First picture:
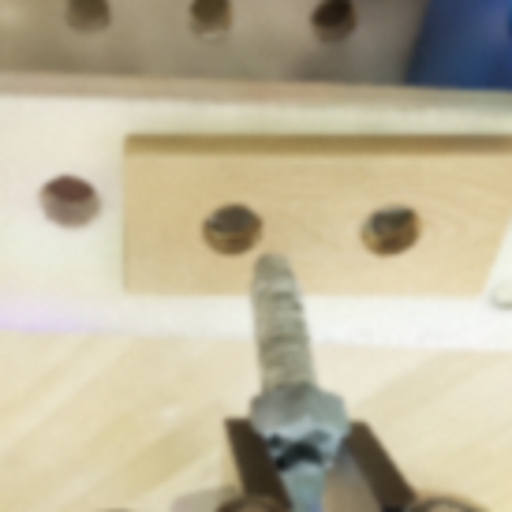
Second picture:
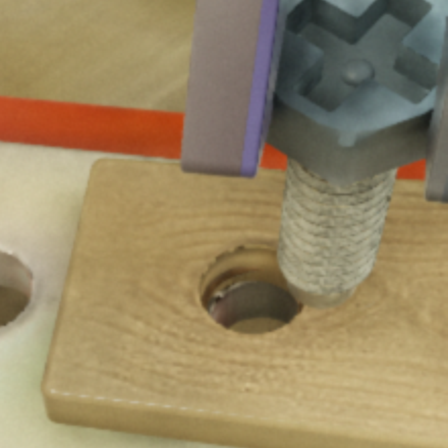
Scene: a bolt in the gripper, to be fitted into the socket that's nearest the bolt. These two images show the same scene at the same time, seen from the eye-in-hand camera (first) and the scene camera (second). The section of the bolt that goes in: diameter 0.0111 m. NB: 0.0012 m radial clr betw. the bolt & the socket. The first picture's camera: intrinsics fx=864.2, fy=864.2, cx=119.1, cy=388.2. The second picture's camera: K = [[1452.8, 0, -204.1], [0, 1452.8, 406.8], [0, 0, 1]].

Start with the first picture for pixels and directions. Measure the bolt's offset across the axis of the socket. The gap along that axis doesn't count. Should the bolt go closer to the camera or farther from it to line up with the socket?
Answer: Closer

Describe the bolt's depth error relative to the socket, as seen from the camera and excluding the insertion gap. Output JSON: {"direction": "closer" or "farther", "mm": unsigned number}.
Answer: {"direction": "farther", "mm": 4.6}

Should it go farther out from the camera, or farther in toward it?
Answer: Farther in toward the camera, 4.6 mm.

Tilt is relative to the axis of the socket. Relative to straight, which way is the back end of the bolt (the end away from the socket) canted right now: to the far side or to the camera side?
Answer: Far side

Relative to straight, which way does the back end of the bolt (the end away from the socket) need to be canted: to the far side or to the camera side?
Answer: Camera side

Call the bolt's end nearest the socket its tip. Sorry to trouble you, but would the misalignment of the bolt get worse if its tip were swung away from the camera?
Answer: No

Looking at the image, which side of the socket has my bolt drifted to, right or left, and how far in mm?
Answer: Right, 7.9 mm

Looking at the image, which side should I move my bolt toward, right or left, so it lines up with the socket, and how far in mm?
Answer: Left, 7.9 mm

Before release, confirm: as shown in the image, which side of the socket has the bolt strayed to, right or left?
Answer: Right
